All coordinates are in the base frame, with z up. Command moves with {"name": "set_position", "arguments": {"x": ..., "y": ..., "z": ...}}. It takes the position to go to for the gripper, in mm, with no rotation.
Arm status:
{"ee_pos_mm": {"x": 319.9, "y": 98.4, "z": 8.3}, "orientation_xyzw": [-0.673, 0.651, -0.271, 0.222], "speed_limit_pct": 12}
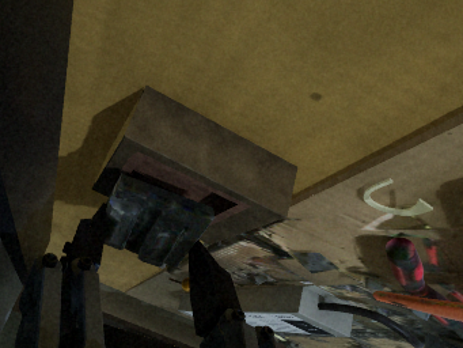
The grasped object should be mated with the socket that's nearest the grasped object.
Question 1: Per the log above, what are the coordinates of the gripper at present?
{"x": 319.9, "y": 98.4, "z": 8.3}
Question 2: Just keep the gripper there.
{"name": "set_position", "arguments": {"x": 319.9, "y": 98.4, "z": 8.3}}
